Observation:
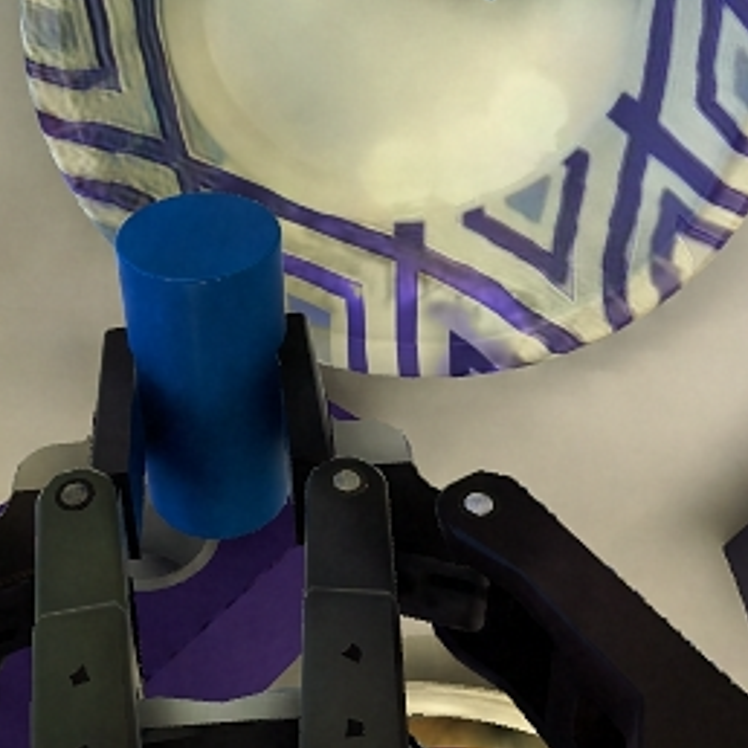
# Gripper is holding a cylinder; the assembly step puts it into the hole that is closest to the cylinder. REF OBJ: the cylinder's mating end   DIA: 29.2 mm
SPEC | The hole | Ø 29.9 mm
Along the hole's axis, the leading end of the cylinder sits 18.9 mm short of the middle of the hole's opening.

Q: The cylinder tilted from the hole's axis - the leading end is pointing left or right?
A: Right

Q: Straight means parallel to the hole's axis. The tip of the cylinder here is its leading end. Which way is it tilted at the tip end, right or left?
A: right

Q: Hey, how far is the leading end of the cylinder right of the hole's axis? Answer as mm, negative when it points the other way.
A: 16

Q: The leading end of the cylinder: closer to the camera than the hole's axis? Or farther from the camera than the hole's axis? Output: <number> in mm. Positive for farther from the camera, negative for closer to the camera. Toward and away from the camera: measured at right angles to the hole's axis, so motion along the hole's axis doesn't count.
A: -6

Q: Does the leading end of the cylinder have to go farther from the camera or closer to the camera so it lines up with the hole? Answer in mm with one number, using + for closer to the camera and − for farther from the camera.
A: -6

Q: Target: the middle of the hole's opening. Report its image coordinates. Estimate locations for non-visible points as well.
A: [141, 522]

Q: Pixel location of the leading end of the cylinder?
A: [220, 483]

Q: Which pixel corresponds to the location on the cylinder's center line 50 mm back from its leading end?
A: [201, 280]

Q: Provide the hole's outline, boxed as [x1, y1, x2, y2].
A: [72, 471, 209, 579]

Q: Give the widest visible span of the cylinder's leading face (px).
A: 143 px

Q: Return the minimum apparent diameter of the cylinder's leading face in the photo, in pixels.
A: 108 px

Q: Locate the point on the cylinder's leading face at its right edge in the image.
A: [291, 479]

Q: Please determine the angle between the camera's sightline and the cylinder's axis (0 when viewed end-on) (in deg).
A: 44°

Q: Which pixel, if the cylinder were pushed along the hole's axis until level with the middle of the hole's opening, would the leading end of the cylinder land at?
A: [216, 548]

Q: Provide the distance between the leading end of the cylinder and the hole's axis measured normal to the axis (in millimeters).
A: 17 mm
